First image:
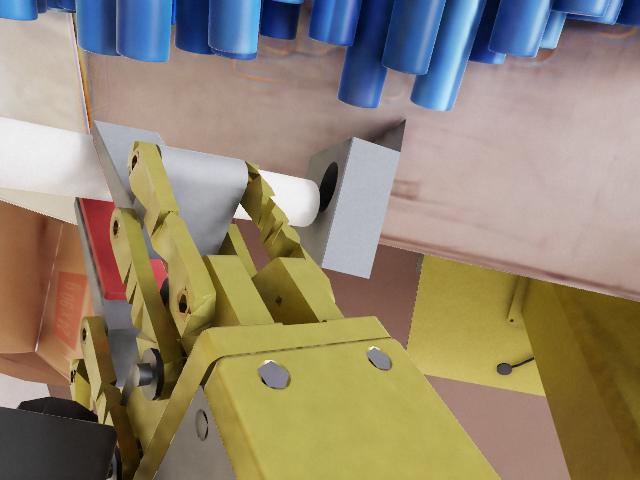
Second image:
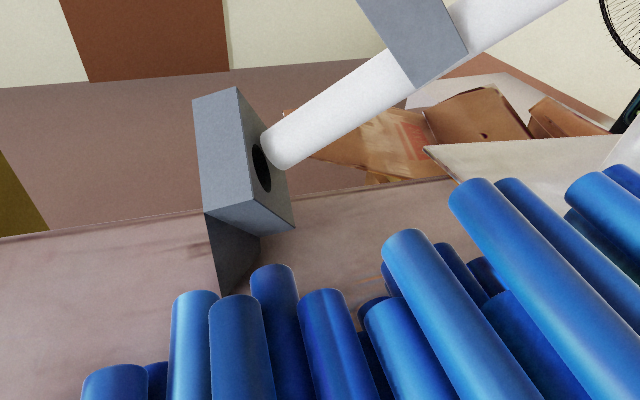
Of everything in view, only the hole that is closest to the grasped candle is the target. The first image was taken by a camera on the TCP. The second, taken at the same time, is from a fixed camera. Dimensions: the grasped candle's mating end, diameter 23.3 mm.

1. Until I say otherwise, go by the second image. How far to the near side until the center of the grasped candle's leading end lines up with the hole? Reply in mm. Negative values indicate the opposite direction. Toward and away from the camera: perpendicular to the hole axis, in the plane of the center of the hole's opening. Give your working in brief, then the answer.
The second image: leading end at [273, 151], hole at [262, 168]
The first image: leading end at [307, 203], hole at [327, 187]
Let g be the gap along the axis, d the offset away from the second image's camera, and s the offset downward in the second image
s ≈ -6.7 mm
In the second image it looks 8.6 mm out along the axis: 0.96 g + 0.27 d + 0.01 s = 8.6
In the first image it looks 10.6 mm across the axis (down is positive): 0.57 d - 0.82 s = 10.6
Solving: g = 6.5 mm, d = 9.0 mm
=> 9.0
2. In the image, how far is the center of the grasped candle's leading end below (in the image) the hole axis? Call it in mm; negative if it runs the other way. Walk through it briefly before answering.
Leading end at [273, 151], hole at [262, 168]
Gap along the axis ≈ 6.5 mm
Pushed straight in, it lands at [262, 155]
Its miss has a component of 12.8 px toward the top of the picture
Scale that way ≈ 1.9 px/mm
Offset = 12.8 / 1.9 = 6.7 mm
=> -6.7
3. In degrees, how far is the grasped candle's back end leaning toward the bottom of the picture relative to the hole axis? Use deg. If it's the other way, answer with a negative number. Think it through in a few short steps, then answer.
Leading end at [273, 151]
50 mm back along its center line: [352, 101]
If it were straight, that would be at [364, 125]
The difference has a component of 25.1 px toward the top of the picture
At about 2.03 px/mm, that's 25.1 / 2.03 = 12.4 mm
Its back end leans asin(12.4 / 50) = 14° that way, so its leading end points toward the bottom of the picture
=> -14
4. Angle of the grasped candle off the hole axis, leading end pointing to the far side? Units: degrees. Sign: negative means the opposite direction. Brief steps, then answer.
If it were straight, the grasped candle would be seen about 77° from end-on
It's seen about 64° from end-on
Its back end leans 77 - 64 = 13° to the near side, so its leading end points to the far side
=> 13
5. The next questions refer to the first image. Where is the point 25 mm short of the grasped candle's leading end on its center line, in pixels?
[263, 196]
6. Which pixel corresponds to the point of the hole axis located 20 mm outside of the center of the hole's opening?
[288, 176]
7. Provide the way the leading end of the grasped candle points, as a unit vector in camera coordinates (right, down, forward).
[0.80, 0.09, 0.59]
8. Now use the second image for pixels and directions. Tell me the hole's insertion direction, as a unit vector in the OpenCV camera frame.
[-0.96, 0.25, 0.13]
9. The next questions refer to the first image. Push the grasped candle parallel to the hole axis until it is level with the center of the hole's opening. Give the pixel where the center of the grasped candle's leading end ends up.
[319, 207]
